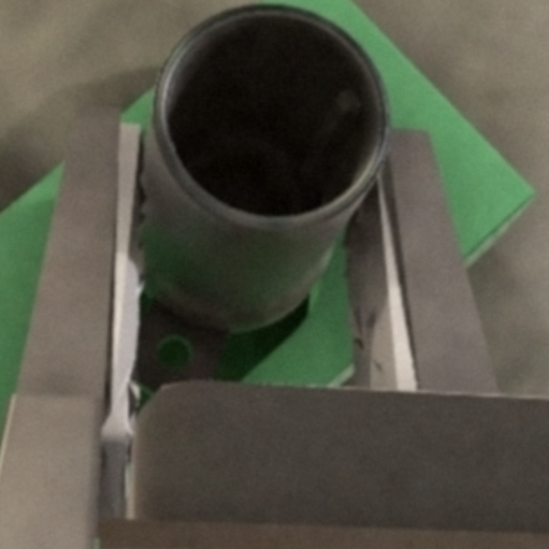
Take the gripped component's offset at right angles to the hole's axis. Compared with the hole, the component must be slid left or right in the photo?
Left

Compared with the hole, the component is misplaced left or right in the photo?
Right

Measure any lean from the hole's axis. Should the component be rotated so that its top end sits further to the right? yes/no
no

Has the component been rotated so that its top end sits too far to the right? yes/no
yes

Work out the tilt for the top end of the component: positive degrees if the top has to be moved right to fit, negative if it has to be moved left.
-4°
